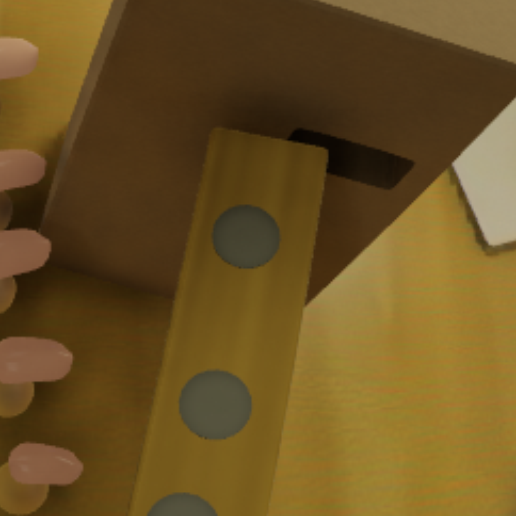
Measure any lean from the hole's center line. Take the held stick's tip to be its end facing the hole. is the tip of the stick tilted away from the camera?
no

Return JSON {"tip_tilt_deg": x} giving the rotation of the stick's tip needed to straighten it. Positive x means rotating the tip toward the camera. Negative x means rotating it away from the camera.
{"tip_tilt_deg": -4}

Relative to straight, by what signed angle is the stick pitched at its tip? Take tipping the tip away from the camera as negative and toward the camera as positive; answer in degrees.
+4°

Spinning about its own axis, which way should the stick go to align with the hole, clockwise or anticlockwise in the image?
It should go clockwise.

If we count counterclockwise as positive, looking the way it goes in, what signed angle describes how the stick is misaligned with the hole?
12°

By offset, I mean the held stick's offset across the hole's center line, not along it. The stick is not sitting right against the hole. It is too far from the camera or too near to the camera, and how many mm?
Too near to the camera, by 10 mm.

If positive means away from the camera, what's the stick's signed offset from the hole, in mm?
-10 mm

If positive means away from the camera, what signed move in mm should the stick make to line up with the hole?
+10 mm

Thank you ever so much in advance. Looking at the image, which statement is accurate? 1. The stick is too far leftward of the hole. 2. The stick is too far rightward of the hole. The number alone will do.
1

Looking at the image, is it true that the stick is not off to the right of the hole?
Yes
